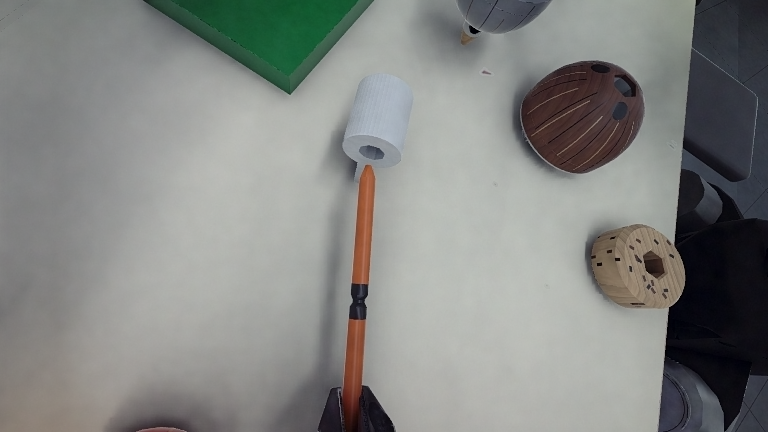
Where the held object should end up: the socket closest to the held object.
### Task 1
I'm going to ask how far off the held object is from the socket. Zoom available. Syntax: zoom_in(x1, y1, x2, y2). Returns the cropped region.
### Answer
zoom_in(310, 100, 440, 230)
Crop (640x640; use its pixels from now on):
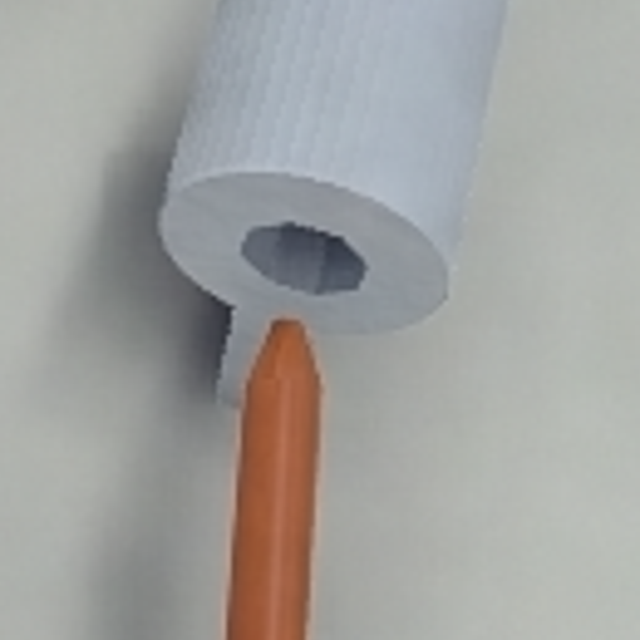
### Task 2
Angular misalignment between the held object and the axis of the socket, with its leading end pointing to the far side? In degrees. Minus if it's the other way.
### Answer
-6
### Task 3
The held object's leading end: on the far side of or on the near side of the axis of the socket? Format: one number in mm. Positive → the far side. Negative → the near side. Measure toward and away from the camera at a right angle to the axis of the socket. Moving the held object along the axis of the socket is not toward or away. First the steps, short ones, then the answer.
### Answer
Leading end at (287, 323), socket at (304, 260)
Gap along the axis ≈ 9.9 mm
Pushed straight in, it lands at (311, 224)
Its miss has a component of 36.5 px to the near side
Scale that way ≈ 5.75 px/mm
Offset = 36.5 / 5.75 = 6.3 mm
Answer: -6.3
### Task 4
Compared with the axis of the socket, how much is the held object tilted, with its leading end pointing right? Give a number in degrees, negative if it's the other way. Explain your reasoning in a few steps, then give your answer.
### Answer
Leading end at (287, 323)
20 mm back along its center line: (270, 551)
If it were straight, that would be at (235, 538)
The difference has a component of 37.8 px right
At about 12.25 px/mm, that's 37.8 / 12.25 = 3.1 mm
Its rear end leans asin(3.1 / 20) = 9° that way, so its leading end points left
Answer: -9
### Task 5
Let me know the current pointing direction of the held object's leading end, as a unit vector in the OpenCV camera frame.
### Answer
[0.06, -0.98, 0.20]
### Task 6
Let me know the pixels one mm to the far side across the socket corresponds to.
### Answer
5.5
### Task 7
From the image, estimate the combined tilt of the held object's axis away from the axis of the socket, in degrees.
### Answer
11
